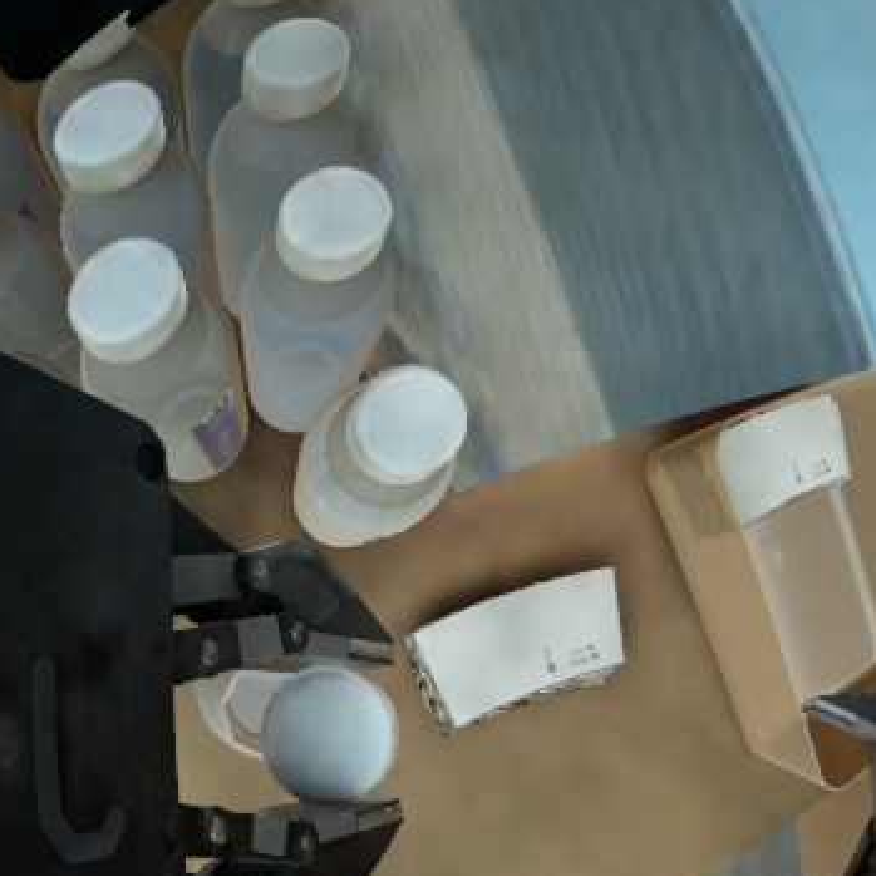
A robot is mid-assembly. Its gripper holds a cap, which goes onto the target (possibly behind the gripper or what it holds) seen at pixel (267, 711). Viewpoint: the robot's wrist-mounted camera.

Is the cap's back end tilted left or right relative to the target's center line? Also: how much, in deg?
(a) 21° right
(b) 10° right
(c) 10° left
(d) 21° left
c

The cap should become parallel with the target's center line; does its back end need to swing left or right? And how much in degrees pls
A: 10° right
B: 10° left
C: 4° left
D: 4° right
A

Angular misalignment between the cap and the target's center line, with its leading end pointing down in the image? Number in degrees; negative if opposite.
14

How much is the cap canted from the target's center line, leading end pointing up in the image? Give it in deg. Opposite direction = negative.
-14

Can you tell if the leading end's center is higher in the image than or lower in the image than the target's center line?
Lower

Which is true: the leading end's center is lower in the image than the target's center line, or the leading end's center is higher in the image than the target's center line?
Lower

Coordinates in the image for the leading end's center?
(334, 735)

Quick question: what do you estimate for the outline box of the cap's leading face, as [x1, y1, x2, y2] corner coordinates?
[272, 669, 398, 800]

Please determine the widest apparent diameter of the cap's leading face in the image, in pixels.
131

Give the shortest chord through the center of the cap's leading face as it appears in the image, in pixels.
125

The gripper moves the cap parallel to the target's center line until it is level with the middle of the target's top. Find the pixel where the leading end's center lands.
(329, 720)
